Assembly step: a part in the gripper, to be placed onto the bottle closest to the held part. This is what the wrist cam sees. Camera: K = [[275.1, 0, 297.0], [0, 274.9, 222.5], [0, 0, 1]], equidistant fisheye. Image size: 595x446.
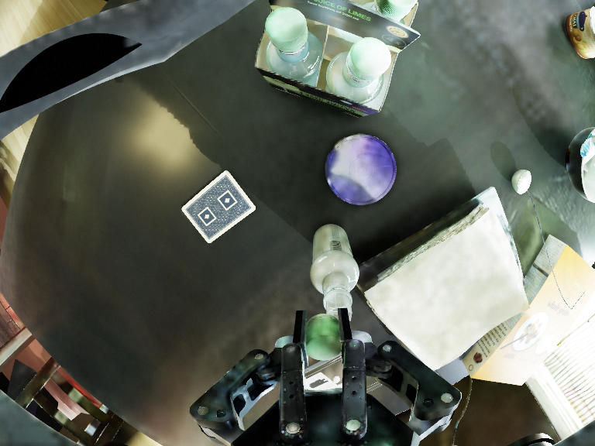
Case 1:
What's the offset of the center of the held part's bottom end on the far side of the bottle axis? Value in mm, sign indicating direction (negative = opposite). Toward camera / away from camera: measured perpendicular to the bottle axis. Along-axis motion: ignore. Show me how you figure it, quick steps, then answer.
Leading end at (323,326), bottle at (339,316)
Gap along the axis ≈ 16.0 mm
Pushed straight on, it lands at (322,313)
Its miss has a component of 4.0 px nearer to the camera
Scale that way ≈ 0.99 px/mm
Offset = 4.0 / 0.99 = 4.0 mm
=> -4.0

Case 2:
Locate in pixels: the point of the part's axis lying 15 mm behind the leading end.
(323,340)

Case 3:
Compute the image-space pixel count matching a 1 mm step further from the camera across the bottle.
1.0

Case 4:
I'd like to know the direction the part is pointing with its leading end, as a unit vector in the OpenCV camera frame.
[0.06, -0.33, 0.94]

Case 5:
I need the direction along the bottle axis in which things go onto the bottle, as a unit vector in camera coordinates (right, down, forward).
[0.06, -0.33, 0.94]

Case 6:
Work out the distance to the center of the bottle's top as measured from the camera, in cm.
21.9 cm

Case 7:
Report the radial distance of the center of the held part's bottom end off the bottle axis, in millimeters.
13.1
